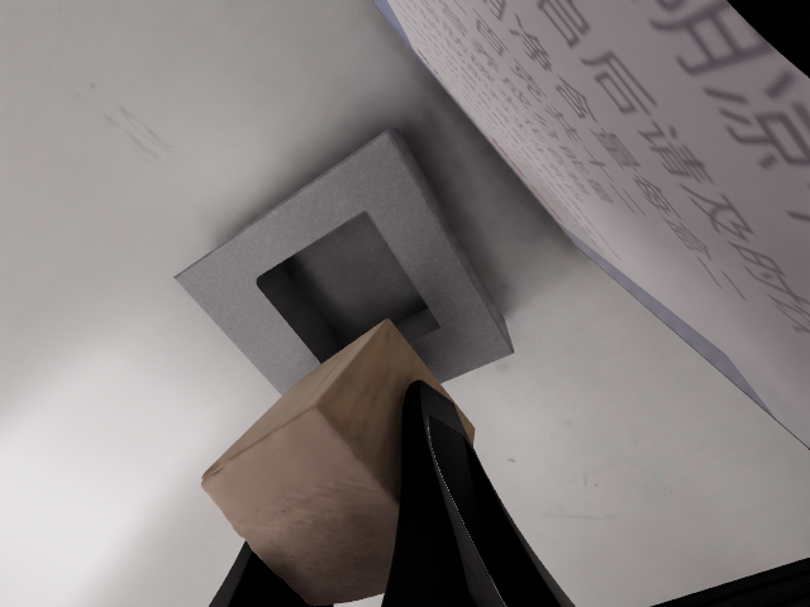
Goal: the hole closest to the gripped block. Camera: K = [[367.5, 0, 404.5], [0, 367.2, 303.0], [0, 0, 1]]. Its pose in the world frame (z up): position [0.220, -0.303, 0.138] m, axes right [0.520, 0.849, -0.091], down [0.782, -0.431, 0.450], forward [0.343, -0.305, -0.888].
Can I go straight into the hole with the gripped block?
No. Swing the gripped block's rear end 11.5° right and 3.7° to the far side, pivoting on its leading end. Turn it 8.9° clockwise, as seen from its rear end. Move the gripped block 27 mm left and 31 mm to the near side. Then push it straight in.

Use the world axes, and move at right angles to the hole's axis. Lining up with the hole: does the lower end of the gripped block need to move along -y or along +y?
+y

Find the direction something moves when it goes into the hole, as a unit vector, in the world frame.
[0.00, 0.00, -1.00]

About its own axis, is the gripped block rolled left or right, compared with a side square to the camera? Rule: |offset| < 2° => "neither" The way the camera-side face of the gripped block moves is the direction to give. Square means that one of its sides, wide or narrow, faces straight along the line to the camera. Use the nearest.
right

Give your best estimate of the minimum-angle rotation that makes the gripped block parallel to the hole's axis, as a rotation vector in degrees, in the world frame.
[-5, 11, 0]
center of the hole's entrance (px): [347, 304]
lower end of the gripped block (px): [380, 404]
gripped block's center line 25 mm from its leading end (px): [358, 443]
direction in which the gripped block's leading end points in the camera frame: [0.26, -0.32, 0.91]
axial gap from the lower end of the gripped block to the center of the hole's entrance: 19 mm
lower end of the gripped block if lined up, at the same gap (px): [335, 326]
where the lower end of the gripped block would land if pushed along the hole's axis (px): [386, 376]
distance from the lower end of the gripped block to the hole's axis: 41 mm
